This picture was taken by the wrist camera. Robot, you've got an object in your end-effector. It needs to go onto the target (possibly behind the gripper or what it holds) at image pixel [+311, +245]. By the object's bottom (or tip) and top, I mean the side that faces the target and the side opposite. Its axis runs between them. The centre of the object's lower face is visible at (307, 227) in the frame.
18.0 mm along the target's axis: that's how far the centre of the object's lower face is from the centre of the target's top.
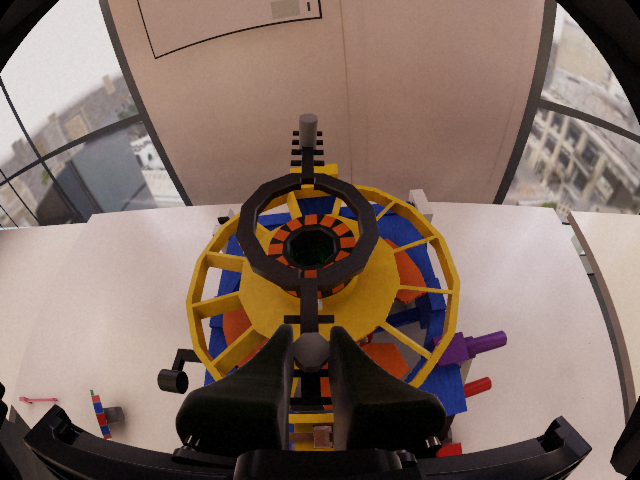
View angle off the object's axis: 36°
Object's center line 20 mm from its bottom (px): (308, 207)
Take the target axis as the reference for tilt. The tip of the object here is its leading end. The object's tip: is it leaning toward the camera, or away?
away
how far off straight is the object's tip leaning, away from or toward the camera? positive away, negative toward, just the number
+8°
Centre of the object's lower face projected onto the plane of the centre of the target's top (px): (311, 245)
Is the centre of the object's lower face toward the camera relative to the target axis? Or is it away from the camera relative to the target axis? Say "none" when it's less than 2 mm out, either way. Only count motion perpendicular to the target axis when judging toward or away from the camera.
none
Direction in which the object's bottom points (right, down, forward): [-0.06, 0.55, 0.83]
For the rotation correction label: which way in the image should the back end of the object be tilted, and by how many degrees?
Left, 8°
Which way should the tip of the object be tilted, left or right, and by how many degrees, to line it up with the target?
Right, 8 degrees
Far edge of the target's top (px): (305, 214)
